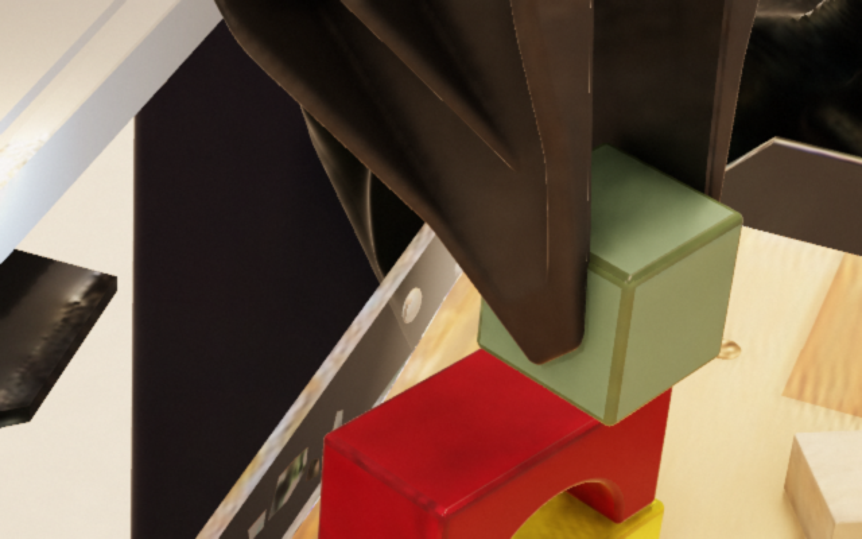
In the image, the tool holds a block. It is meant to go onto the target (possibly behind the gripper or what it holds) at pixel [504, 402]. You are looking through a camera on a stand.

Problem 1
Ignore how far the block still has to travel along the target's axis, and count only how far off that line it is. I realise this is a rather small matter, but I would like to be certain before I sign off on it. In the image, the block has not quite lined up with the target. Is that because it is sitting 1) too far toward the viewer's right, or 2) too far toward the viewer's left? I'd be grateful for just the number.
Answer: 1

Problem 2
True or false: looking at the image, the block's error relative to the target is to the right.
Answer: True

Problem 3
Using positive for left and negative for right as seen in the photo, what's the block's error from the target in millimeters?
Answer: -14.7 mm

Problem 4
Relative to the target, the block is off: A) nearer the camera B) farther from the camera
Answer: A

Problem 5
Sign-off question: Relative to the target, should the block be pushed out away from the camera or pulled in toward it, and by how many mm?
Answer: Out away from the camera, 14.3 mm
